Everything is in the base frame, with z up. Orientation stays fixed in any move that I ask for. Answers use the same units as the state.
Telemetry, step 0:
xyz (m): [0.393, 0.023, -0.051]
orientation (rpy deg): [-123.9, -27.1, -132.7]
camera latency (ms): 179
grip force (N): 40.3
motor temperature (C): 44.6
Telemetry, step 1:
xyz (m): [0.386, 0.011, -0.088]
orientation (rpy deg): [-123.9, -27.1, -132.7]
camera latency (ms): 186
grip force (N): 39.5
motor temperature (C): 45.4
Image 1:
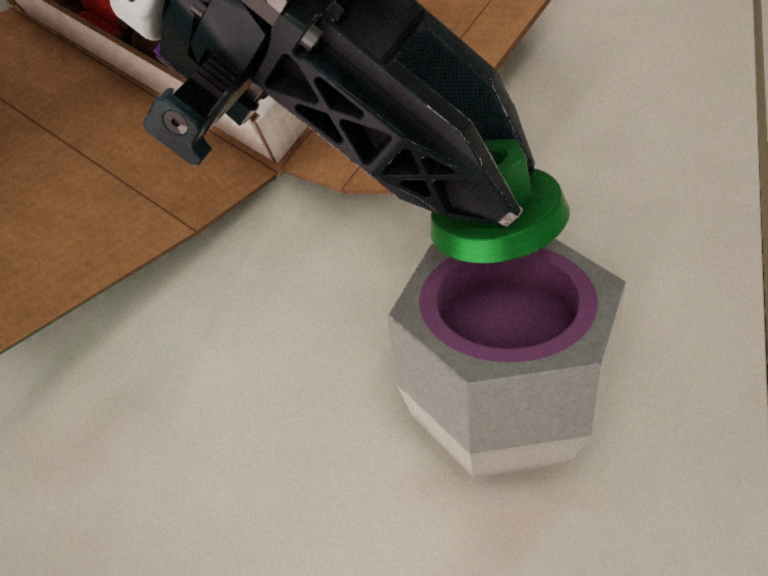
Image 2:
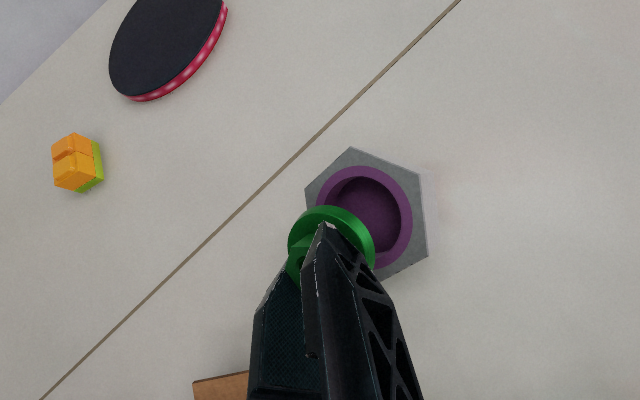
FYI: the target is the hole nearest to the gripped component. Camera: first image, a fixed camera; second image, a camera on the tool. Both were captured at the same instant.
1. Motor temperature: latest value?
45.4 C
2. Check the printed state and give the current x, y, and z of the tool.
[0.386, 0.011, -0.088]
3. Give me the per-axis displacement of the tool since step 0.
[-0.007, -0.012, -0.037]
